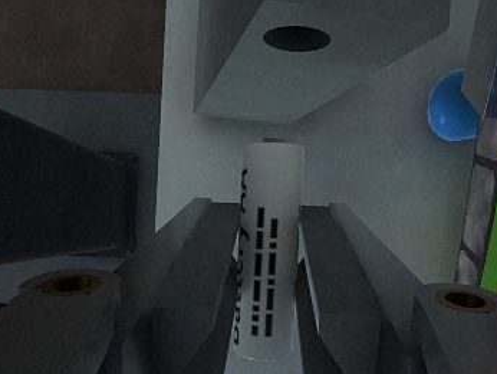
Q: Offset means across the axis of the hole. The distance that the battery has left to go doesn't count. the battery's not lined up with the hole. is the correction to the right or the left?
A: to the right
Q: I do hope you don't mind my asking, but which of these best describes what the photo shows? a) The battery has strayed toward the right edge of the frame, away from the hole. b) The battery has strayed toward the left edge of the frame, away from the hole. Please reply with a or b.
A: b
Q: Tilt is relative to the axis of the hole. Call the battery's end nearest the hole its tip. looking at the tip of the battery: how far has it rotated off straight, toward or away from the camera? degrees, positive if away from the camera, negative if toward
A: -6°
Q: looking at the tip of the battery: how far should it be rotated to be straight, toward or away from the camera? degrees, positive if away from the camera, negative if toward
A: +6°
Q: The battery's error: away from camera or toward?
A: Away from the camera.
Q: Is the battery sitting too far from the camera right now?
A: Yes
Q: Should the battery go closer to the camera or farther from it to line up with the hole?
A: Closer
